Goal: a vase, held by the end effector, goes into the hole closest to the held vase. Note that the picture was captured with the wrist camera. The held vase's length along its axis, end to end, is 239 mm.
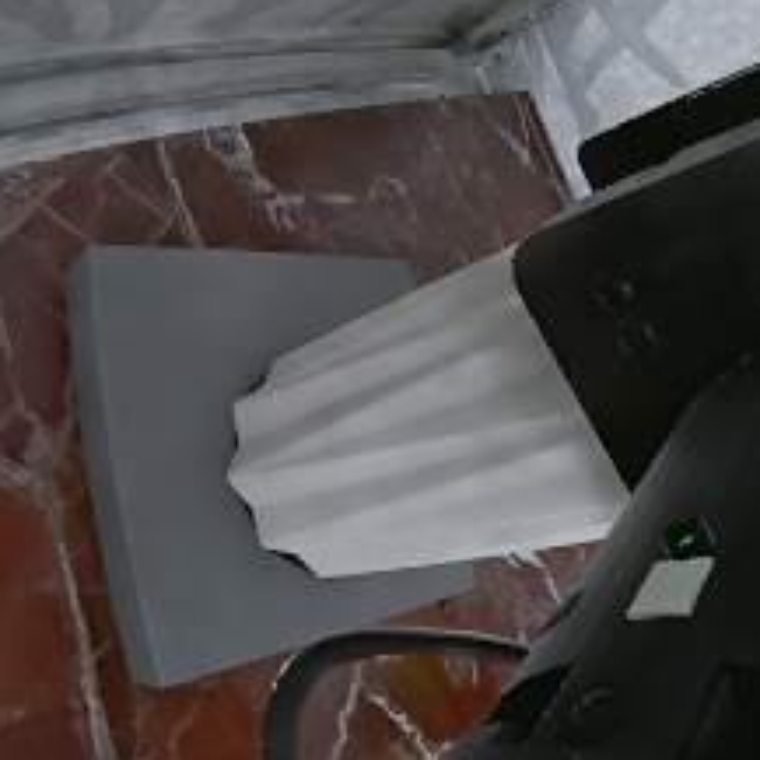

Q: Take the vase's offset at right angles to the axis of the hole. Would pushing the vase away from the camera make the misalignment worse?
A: No
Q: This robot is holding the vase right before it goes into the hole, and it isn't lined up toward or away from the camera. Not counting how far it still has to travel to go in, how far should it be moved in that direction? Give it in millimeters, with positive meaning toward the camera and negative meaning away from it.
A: -9 mm
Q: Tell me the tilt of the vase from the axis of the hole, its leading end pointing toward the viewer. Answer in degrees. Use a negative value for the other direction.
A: 1
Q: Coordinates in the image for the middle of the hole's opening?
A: (332, 463)
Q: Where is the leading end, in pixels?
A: (321, 464)
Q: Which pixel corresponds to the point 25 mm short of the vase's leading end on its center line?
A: (361, 452)
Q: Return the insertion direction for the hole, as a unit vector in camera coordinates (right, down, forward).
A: [-0.76, 0.24, 0.60]
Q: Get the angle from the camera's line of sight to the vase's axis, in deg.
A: 36
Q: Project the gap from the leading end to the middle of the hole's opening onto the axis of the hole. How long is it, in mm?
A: 5 mm
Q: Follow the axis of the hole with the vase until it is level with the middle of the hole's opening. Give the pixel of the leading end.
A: (314, 466)
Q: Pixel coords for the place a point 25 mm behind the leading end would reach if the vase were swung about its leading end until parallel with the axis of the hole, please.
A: (360, 453)
